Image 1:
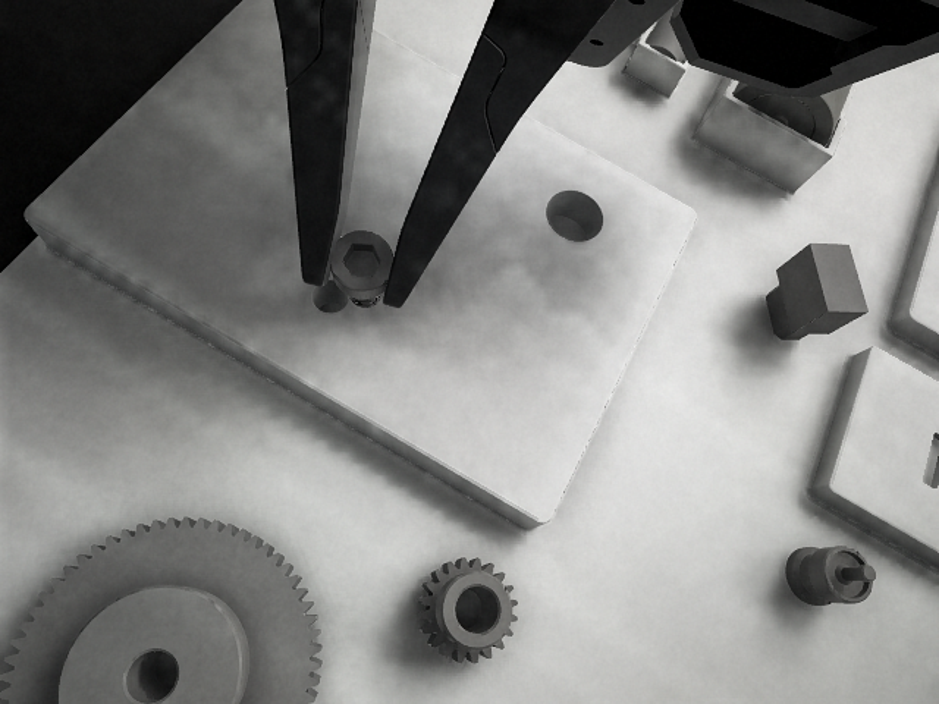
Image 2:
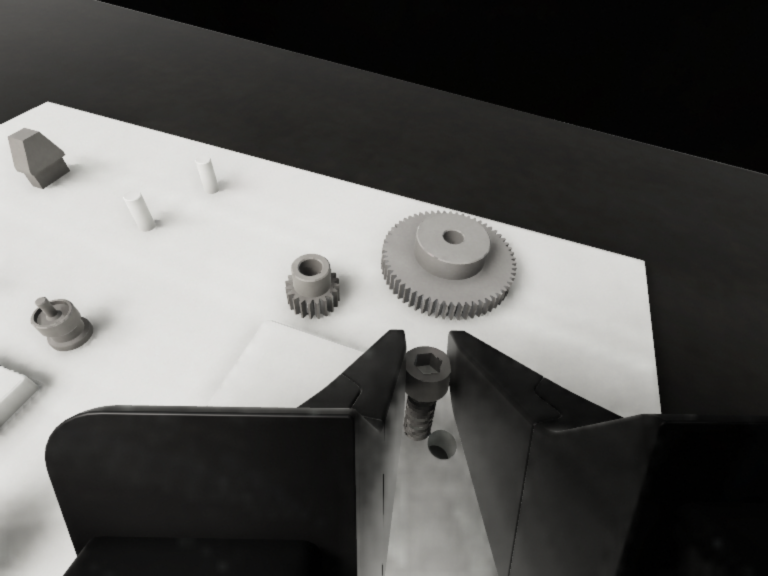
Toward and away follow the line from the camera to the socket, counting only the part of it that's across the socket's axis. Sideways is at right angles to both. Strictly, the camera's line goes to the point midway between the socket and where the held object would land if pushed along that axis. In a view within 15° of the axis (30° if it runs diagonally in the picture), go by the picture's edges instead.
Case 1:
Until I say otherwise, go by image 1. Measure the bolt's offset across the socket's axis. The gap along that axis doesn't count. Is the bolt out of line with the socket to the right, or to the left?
right
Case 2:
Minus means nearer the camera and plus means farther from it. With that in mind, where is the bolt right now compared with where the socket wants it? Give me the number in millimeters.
-3 mm
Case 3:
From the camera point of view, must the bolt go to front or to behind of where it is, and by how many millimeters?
To behind, 3 mm
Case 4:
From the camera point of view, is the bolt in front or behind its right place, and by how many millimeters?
In front, 3 mm
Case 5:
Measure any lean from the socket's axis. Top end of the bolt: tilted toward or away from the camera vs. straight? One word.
toward
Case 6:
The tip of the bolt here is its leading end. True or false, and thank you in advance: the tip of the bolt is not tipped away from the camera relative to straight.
False
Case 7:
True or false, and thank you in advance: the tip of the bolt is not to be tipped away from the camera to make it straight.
True
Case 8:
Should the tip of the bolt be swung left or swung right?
It should be swung left.
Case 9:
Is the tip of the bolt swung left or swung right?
It's swung right.
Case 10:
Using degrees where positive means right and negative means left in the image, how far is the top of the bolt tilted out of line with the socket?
-3°
